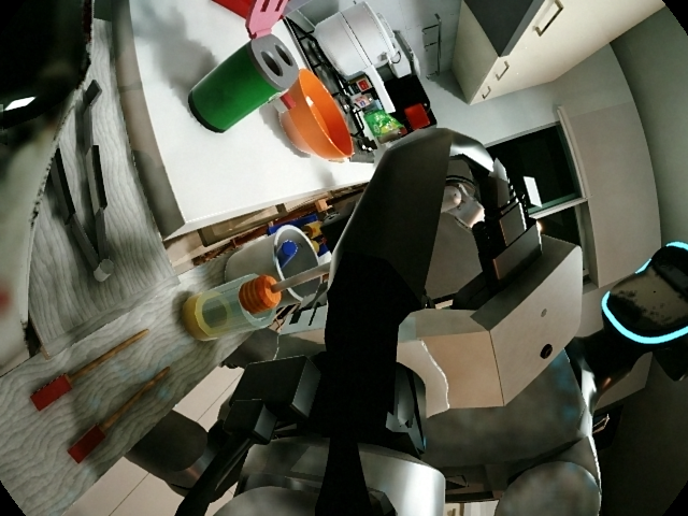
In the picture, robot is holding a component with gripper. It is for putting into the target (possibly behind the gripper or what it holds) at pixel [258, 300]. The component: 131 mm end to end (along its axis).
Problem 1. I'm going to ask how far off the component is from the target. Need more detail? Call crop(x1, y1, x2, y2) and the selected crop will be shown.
crop(170, 220, 350, 400)
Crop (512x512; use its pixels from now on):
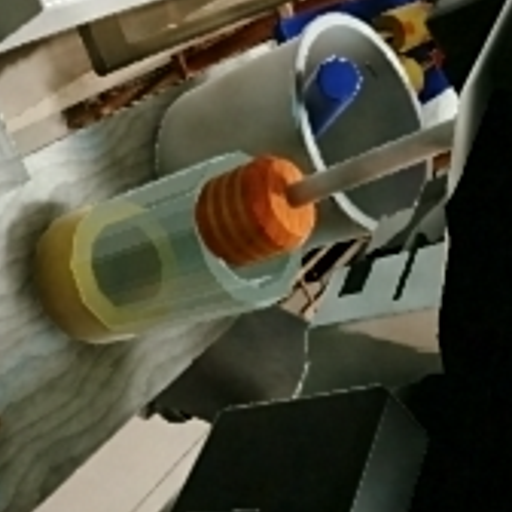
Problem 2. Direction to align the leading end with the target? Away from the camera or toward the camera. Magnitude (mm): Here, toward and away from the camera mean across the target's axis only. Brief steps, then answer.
Leading end at [220, 225], target at [251, 228]
Gap along the axis ≈ 1.6 mm
Pushed straight in, it lands at [216, 226]
Its miss has a component of 33.3 px toward the camera
Scale that way ≈ 2.32 px/mm
Offset = 33.3 / 2.32 = 14.4 mm
So: Away, 14.4 mm
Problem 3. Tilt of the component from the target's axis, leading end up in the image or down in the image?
Down
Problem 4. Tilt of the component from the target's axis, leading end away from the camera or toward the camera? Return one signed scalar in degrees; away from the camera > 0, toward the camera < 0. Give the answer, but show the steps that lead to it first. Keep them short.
Leading end at [220, 225]
50 mm back along its center line: [366, 167]
If it were straight, that would be at [359, 180]
The difference has a component of 12.5 px away from the camera
At about 2.18 px/mm, that's 12.5 / 2.18 = 5.7 mm
Its rear end leans asin(5.7 / 50) = 7° that way, so its leading end points toward the camera
So: -7
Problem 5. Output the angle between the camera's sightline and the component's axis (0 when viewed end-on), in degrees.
53°
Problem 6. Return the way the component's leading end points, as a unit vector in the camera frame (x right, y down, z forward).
[-0.89, 0.36, 0.28]
